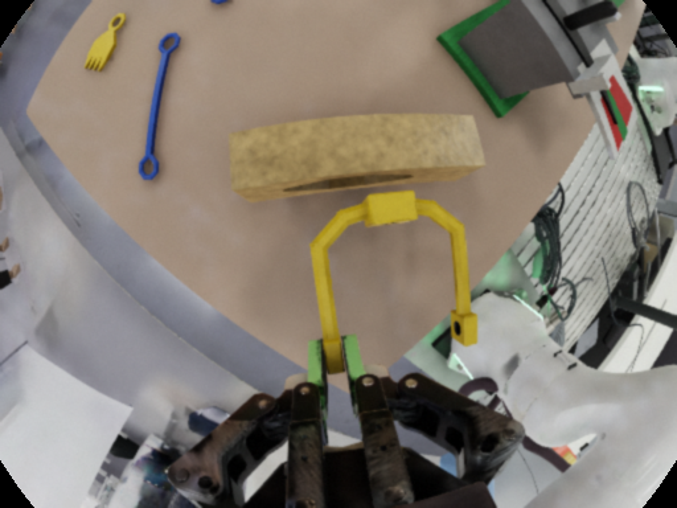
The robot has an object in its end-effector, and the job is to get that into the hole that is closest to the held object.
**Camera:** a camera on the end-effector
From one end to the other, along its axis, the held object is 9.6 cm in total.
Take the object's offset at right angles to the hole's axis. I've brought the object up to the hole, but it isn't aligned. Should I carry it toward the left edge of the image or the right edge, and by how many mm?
The left edge, 21 mm
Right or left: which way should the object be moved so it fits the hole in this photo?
left
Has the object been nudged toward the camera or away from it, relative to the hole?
Toward it
